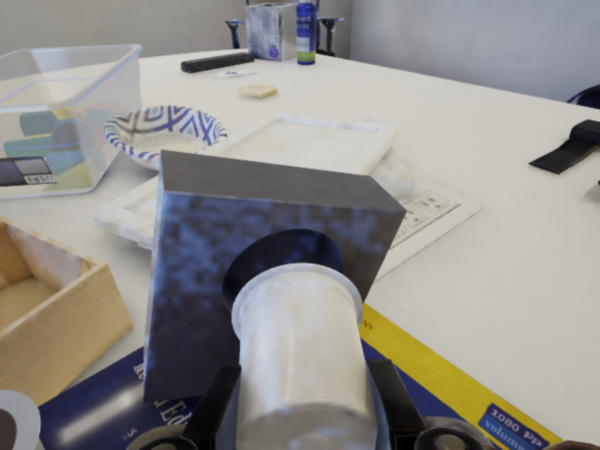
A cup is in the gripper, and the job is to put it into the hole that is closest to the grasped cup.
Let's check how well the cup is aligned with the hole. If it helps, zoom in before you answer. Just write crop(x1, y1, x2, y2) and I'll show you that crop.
crop(80, 110, 420, 450)
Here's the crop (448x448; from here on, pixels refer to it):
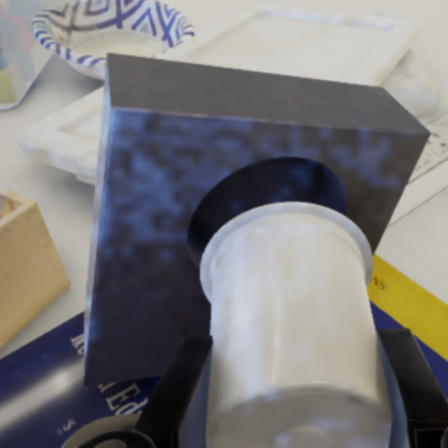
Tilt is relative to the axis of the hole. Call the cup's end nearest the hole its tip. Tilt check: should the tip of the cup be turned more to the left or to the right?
left
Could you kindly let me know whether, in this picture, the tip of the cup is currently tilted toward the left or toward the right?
The tip is tilted toward the right.
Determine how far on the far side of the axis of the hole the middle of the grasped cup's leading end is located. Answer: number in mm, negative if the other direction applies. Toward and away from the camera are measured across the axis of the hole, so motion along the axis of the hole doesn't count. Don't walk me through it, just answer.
3.5
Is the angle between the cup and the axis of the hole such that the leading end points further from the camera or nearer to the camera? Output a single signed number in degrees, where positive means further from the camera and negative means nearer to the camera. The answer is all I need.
9
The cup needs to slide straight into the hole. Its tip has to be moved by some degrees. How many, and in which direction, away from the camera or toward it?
9 degrees, toward the camera.
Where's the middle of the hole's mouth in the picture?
(270, 226)
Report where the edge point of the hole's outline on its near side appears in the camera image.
(244, 166)
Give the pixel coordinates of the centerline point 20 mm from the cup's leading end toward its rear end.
(292, 332)
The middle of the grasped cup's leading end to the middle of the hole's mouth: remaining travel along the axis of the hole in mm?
14.9 mm
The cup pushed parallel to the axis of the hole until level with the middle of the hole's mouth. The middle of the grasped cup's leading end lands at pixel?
(271, 235)
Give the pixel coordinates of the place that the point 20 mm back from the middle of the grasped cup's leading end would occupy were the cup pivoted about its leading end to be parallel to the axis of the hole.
(313, 332)
